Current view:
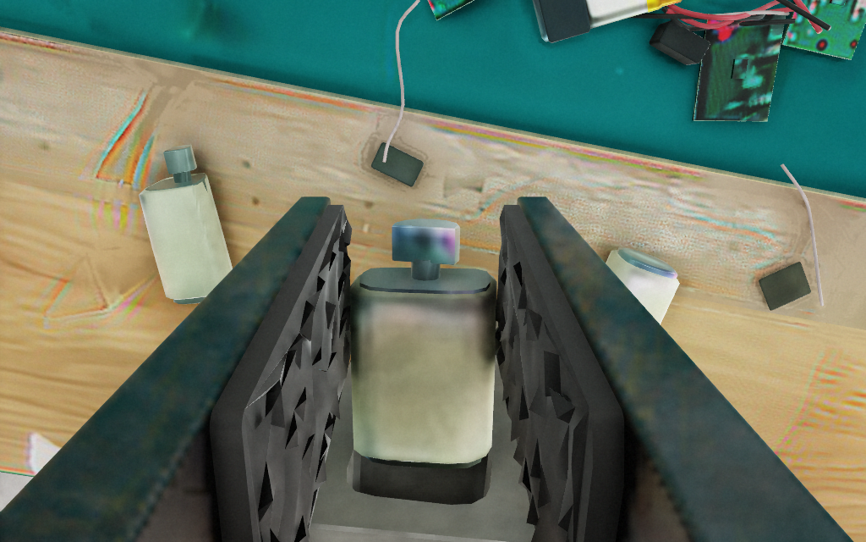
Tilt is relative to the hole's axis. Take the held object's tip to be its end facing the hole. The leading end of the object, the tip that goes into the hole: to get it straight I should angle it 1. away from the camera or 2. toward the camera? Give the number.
1
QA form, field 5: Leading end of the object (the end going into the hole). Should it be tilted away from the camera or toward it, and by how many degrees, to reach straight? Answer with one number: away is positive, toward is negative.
4°
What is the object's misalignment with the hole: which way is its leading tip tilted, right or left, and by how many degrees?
Right, 3 degrees
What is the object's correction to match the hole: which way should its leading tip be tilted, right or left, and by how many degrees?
Left, 3 degrees
